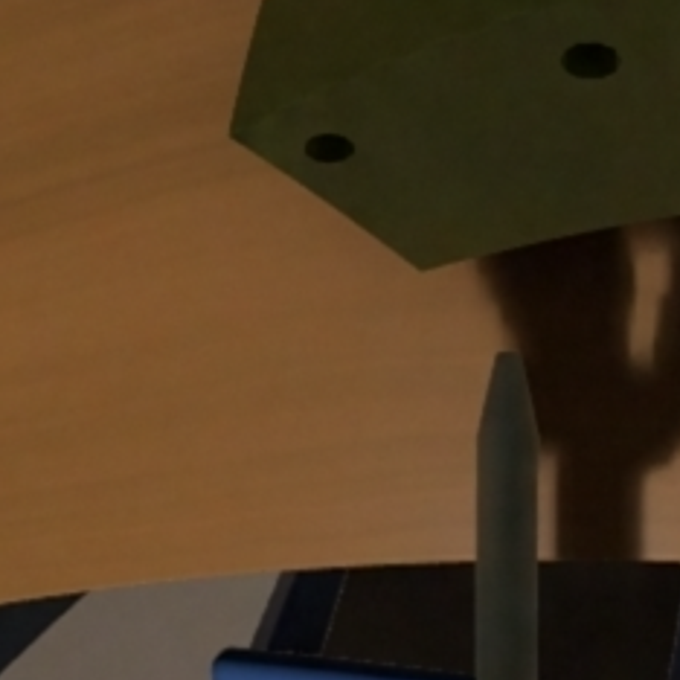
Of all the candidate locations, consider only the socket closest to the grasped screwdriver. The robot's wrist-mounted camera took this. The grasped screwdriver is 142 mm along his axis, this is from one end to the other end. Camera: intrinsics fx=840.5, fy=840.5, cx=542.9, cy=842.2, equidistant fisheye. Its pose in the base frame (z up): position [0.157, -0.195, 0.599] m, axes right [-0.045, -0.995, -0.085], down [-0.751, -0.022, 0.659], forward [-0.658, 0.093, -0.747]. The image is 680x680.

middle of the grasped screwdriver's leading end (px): x=508, y=353
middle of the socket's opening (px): x=590, y=61
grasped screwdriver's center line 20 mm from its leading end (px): x=506, y=599
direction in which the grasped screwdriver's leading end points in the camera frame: [0.01, -0.92, -0.39]
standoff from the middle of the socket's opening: 3.3 cm
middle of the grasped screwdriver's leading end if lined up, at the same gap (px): x=594, y=353
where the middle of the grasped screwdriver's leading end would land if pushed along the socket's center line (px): x=516, y=61
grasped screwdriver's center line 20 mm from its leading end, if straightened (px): x=503, y=598

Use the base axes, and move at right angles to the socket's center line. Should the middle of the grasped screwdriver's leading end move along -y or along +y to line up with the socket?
-y

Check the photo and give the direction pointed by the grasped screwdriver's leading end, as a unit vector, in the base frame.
[0.95, -0.03, -0.32]

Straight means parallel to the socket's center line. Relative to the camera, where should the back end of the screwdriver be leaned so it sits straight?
Toward the camera

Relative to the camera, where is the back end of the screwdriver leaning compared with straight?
Away from the camera

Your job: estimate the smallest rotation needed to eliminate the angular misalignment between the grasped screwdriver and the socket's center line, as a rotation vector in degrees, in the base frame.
[1, 15, 1]

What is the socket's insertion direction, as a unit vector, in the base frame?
[0.83, 0.00, -0.56]
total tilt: 15°
